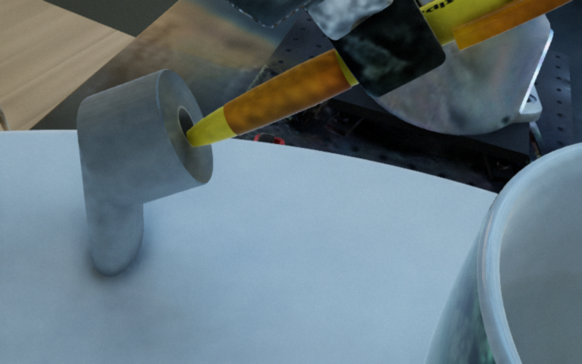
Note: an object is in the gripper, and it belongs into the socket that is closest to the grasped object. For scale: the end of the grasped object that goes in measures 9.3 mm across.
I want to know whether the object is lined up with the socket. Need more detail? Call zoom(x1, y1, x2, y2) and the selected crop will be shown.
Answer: zoom(120, 60, 280, 220)
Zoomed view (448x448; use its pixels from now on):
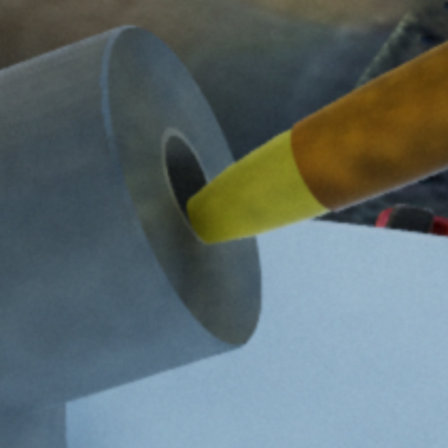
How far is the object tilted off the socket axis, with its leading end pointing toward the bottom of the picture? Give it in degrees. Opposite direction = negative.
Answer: 6
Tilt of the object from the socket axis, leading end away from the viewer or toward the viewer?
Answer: away
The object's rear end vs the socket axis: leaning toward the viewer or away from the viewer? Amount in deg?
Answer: toward, 5°
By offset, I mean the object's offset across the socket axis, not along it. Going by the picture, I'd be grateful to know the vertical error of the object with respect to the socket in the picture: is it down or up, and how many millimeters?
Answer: Down, 4.0 mm
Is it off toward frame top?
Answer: No
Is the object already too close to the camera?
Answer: Yes
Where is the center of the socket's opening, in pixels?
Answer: x=190, y=186
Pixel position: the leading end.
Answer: x=197, y=223
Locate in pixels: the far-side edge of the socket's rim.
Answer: x=206, y=181
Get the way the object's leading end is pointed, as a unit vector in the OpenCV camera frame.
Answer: [-0.88, 0.37, 0.30]
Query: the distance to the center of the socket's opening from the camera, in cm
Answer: 19.4 cm
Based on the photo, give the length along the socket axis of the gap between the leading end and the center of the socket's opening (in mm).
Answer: 1.4 mm
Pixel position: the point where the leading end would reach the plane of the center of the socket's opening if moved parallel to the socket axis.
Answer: x=185, y=227
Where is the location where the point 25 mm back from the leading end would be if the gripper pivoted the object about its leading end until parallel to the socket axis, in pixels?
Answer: x=415, y=149
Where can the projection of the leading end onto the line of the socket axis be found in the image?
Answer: x=201, y=182
